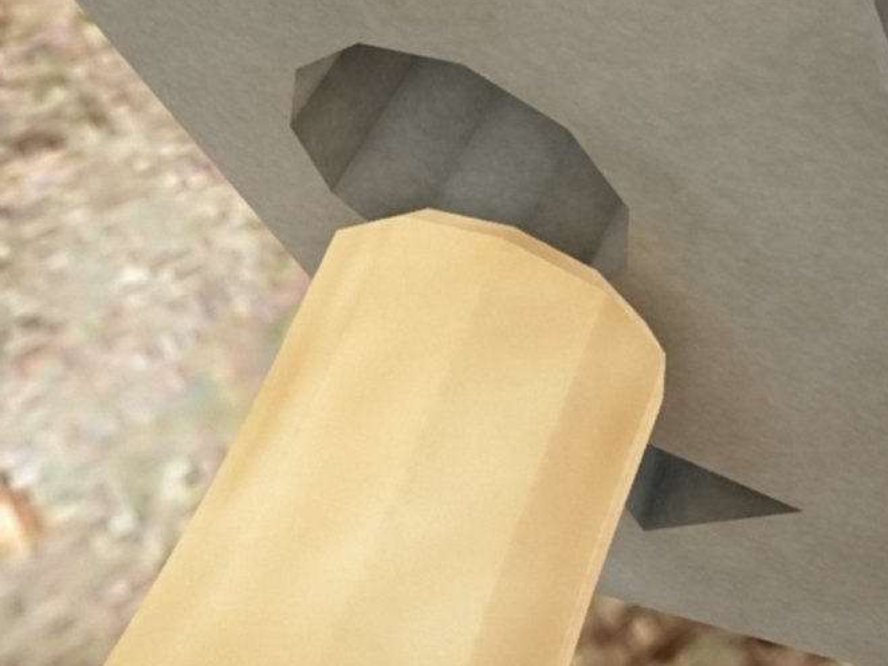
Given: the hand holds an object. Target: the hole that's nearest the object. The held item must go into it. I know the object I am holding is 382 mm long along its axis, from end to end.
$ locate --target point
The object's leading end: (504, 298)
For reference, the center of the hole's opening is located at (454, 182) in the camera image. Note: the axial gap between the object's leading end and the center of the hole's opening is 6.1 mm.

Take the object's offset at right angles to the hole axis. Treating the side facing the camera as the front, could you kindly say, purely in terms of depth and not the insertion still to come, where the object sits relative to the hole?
Behind it
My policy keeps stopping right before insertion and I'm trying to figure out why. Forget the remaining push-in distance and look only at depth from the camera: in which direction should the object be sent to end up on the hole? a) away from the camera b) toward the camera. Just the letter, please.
b
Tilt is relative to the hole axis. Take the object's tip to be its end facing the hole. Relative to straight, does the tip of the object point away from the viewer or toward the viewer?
toward
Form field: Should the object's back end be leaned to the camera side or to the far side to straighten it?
The back end should be leaned 2° to the camera side.
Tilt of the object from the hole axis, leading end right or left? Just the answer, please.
Left
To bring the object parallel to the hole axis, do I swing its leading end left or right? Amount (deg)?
4° right
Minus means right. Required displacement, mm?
9.0 mm
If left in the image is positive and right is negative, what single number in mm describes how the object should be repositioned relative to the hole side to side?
+9.0 mm
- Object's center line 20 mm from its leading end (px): (417, 505)
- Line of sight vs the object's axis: 66°
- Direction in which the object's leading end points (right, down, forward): [0.36, -0.77, 0.53]
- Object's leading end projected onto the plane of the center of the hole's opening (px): (530, 246)
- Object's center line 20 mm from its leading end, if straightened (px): (403, 495)
